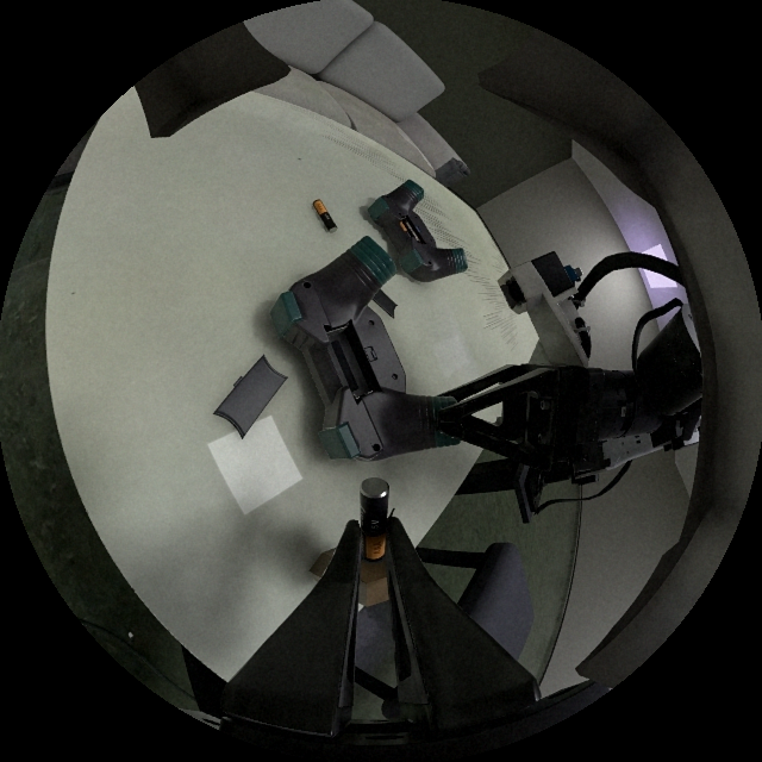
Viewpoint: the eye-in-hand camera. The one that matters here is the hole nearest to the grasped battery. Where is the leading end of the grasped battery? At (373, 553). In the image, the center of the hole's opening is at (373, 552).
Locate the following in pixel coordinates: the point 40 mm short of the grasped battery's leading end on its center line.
(374, 494)
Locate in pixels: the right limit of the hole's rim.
(385, 552)
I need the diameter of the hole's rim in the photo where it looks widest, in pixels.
24 px
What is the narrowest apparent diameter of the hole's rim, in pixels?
19 px
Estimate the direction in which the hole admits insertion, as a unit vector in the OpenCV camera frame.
[-0.04, 0.93, 0.37]
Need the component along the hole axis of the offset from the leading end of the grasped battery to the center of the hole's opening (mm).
1.4 mm
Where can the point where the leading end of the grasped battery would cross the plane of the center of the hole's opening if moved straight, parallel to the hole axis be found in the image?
(372, 555)
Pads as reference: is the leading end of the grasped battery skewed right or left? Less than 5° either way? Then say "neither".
neither
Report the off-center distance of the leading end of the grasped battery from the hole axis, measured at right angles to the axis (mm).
1.6 mm
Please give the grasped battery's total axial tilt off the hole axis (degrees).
1°
